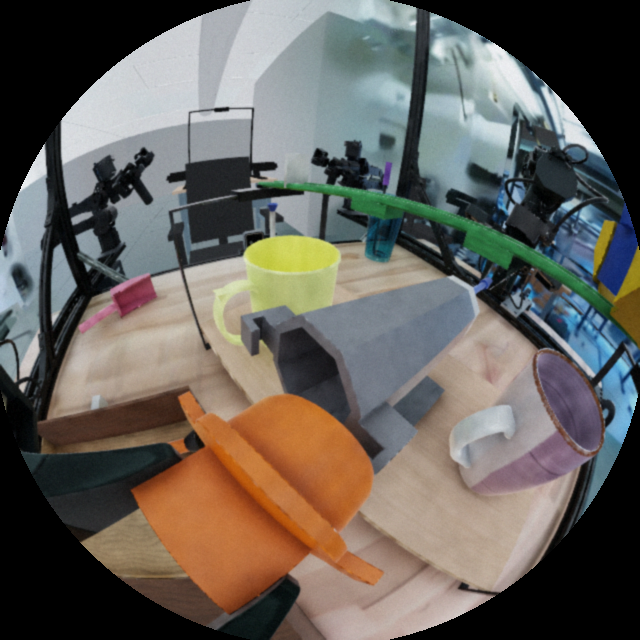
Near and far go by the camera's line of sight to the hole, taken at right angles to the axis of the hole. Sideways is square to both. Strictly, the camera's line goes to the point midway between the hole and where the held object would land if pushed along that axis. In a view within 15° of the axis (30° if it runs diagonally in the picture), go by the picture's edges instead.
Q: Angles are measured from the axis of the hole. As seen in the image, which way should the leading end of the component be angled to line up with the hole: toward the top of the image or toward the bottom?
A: bottom
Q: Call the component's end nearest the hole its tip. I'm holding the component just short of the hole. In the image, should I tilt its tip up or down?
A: Down
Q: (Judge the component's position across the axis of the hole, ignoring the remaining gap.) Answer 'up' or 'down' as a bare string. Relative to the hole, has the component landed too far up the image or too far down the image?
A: down
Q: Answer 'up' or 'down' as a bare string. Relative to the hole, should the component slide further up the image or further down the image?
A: up
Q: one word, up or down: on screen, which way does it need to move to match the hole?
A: up
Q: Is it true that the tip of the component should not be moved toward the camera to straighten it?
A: No
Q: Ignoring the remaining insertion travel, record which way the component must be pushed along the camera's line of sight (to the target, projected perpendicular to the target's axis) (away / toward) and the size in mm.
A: Away, 13.7 mm
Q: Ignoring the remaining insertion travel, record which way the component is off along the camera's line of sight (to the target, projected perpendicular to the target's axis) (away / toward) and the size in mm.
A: Toward, 13.7 mm
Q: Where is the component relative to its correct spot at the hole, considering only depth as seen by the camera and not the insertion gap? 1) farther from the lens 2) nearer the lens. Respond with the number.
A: 2
